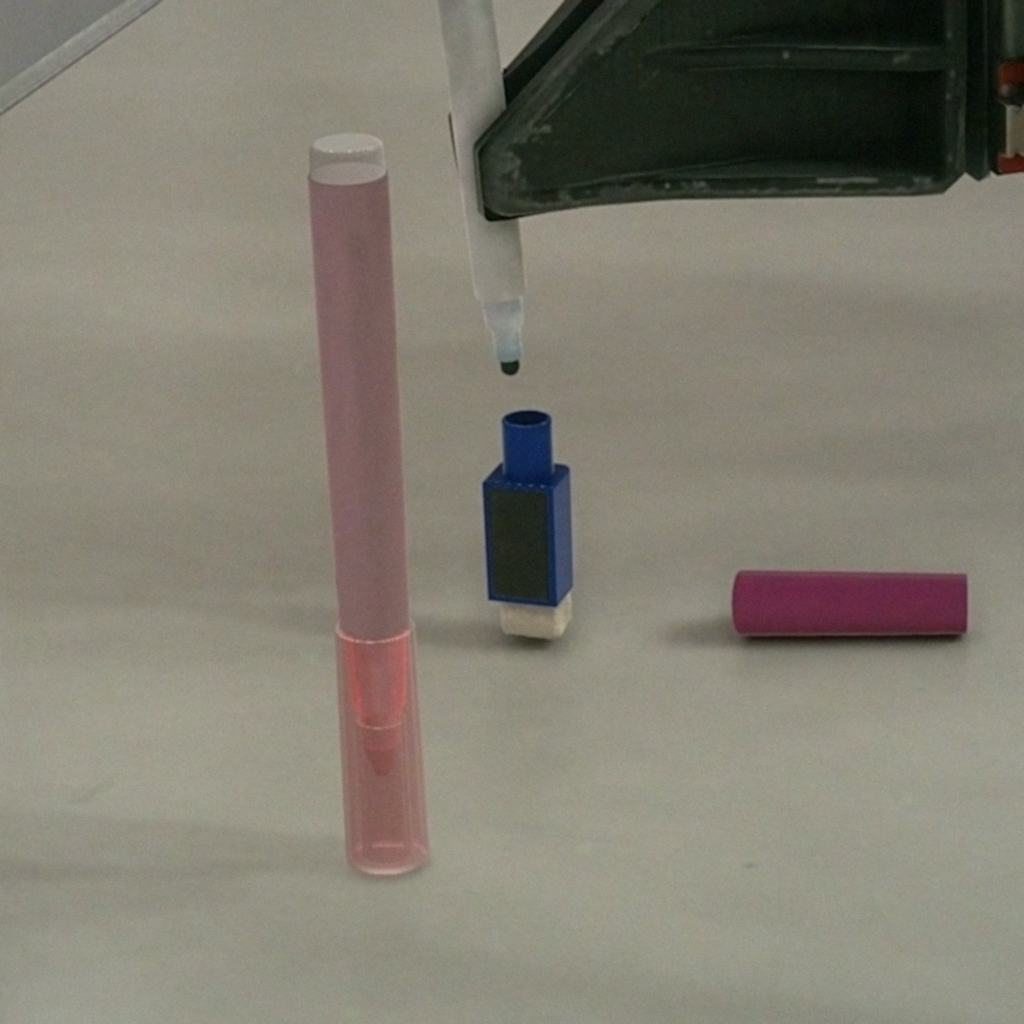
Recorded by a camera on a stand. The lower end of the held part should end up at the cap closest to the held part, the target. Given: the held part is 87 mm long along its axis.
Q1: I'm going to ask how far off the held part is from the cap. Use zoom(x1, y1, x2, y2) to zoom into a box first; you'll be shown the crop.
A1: zoom(400, 240, 630, 470)
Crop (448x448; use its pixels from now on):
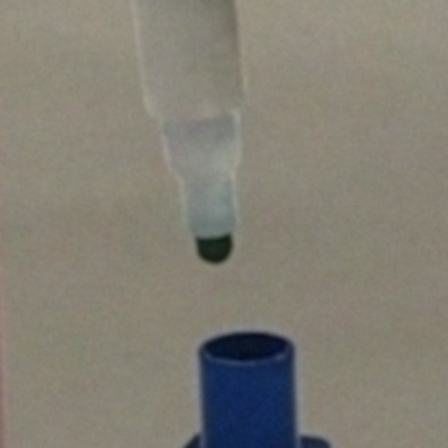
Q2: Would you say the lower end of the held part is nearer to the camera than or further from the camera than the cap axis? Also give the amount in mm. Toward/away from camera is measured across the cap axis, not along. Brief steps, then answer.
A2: Bottom at (216, 263), cap at (246, 347)
Gap along the axis ≈ 7.5 mm
Pushed straight in, it lands at (220, 341)
Its miss has a component of 6.3 px further from the camera
Scale that way ≈ 3.95 px/mm
Offset = 6.3 / 3.95 = 1.6 mm
So: 1.6 mm further
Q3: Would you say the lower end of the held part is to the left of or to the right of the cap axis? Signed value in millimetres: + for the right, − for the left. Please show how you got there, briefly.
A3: Bottom at (216, 263), cap at (246, 347)
Gap along the axis ≈ 7.5 mm
Pushed straight in, it lands at (220, 341)
Its miss has a component of 26.1 px to the left
Scale that way ≈ 11.04 px/mm
Offset = 26.1 / 11.04 = 2.4 mm
So: -2.4
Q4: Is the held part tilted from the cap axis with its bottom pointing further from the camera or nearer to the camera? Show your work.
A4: If it were straight, the held part would be seen about 70° from end-on
It's seen about 68° from end-on
Its top leans 70 - 68 = 2° nearer to the camera, so its bottom points further from the camera
So: further
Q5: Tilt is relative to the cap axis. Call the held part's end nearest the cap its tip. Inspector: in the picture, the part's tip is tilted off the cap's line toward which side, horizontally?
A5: Right
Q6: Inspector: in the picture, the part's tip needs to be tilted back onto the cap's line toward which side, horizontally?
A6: Left
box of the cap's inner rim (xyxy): [205, 332, 287, 361]
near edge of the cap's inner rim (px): (247, 361)
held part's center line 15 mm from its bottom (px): (197, 109)
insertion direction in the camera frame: [0.04, 0.92, 0.38]
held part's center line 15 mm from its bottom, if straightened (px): (209, 106)
